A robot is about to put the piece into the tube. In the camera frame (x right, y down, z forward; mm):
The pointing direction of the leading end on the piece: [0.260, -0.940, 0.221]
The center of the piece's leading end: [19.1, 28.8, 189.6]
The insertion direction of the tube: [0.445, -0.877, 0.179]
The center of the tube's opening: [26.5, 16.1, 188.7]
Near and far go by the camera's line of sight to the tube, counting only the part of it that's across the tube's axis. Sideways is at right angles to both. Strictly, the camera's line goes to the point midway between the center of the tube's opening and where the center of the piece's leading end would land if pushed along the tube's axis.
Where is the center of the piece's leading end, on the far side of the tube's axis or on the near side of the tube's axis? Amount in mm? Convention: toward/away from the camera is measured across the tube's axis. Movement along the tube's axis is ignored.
3.4 mm to the far side
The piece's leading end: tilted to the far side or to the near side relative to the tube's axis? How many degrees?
1° to the far side
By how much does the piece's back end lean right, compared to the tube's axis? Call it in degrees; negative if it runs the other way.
11
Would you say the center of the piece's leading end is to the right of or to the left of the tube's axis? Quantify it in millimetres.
1.5 mm left
